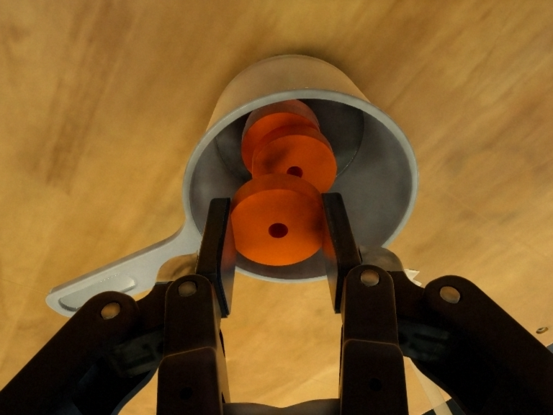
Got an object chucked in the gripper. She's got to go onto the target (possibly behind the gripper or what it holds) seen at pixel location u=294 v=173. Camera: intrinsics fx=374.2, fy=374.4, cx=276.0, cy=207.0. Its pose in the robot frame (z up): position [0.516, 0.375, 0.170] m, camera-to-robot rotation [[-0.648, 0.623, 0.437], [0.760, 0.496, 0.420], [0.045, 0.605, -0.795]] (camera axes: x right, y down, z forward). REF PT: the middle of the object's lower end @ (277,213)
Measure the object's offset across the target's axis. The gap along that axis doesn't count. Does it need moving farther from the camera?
No.
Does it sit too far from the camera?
Yes.
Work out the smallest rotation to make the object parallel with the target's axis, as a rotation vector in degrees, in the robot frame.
[-1, -1, 0]
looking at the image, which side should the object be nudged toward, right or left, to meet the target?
right
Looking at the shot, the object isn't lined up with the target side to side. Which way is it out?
Left
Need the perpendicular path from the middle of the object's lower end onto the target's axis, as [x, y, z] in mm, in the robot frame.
[-7.0, 5.0, 0.0]
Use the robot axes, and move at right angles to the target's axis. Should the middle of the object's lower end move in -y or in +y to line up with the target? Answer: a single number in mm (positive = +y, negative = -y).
+5.0
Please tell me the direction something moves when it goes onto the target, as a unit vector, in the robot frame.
[0.00, 0.00, -1.00]
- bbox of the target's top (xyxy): [252, 135, 336, 207]
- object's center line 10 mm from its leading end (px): (278,230)
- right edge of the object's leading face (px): (325,208)
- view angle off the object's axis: 39°
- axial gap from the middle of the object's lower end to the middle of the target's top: 24.6 mm
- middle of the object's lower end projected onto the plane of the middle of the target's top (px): (275,178)
